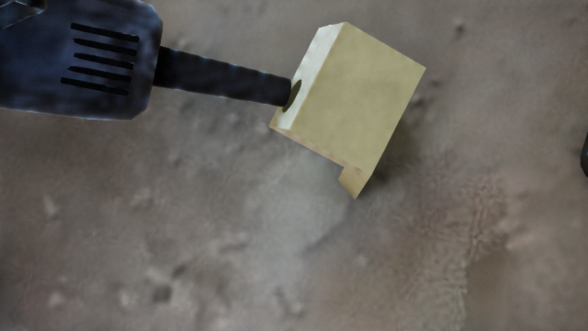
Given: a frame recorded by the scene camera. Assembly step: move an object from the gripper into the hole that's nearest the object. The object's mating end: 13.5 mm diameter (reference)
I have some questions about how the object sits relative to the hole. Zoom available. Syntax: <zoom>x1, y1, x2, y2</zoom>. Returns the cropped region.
<zoom>210, 0, 330, 120</zoom>
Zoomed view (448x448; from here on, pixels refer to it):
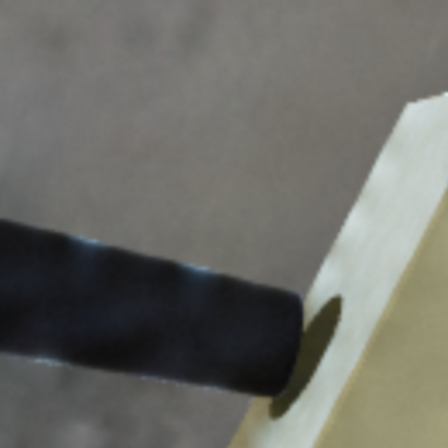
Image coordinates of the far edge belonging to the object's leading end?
[281, 341]
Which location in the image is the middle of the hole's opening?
[305, 357]
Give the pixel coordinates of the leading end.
[291, 346]
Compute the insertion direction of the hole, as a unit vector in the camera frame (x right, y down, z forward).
[0.86, 0.45, 0.25]
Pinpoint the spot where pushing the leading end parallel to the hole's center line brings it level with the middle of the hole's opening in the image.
[306, 354]
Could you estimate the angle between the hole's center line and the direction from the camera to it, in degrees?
78
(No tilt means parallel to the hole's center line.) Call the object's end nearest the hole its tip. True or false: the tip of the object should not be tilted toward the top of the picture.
True
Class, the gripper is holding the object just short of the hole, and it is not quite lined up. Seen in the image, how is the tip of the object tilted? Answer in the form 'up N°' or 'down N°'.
up 17°
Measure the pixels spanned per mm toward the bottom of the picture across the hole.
9.4
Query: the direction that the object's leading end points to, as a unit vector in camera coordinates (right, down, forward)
[0.96, 0.18, 0.21]
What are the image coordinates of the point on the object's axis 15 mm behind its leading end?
[154, 318]
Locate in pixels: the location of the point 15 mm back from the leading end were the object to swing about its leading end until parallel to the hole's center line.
[169, 280]
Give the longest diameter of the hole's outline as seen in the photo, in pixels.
143
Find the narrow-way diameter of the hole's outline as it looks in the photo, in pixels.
31
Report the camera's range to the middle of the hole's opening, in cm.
39.3 cm
